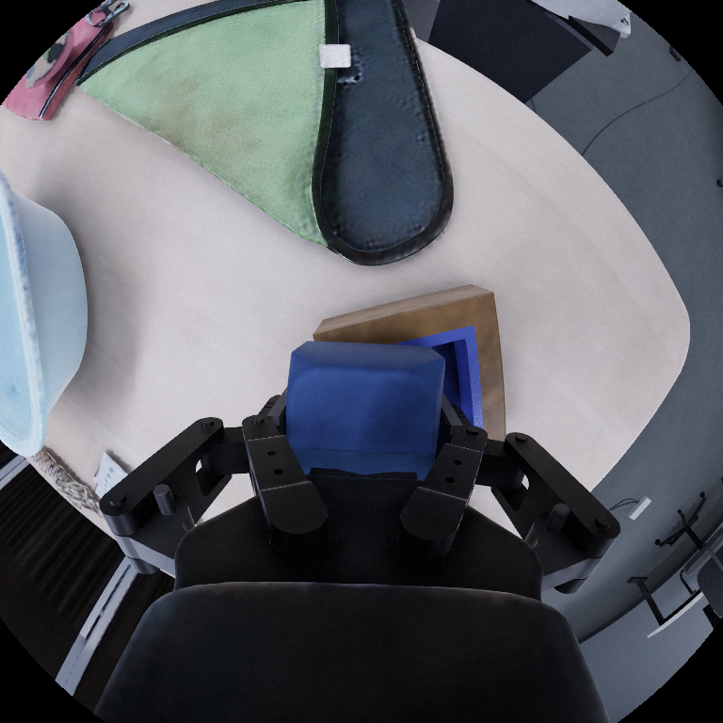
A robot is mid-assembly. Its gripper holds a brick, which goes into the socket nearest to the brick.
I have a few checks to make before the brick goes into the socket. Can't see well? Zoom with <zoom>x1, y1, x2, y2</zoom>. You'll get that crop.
<zoom>140, 170, 540, 570</zoom>
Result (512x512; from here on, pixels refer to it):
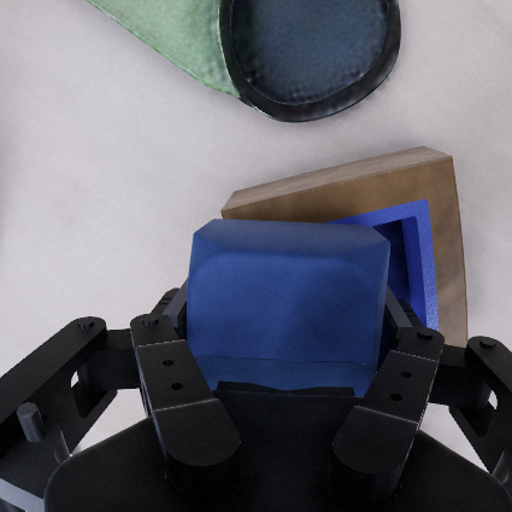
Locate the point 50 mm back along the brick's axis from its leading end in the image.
(287, 356)
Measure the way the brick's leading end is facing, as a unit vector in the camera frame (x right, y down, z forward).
[0.02, -0.20, 0.98]
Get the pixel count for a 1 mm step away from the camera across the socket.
1.9
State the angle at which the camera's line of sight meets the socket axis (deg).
30.0 deg
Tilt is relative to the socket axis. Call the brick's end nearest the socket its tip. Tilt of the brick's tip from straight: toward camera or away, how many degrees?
Away, 8.3°
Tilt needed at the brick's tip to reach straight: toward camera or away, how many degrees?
Toward, 8.3°
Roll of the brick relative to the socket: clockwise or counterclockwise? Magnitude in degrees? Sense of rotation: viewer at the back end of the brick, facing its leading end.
Clockwise, 17.1 deg
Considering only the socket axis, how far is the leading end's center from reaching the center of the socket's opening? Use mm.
8.0 mm
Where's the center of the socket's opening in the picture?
(355, 303)
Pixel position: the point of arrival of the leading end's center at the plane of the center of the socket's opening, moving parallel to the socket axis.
(288, 291)
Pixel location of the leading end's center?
(288, 300)
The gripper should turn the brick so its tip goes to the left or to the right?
So the tip goes to the right.
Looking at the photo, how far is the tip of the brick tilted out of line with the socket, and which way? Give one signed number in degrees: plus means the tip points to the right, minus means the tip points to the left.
-2.0°
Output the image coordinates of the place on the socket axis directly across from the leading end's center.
(357, 312)
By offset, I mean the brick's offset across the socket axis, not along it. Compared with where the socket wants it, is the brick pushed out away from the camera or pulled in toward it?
Pulled in
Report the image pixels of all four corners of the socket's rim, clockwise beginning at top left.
(263, 252), (415, 215), (430, 345), (301, 375)
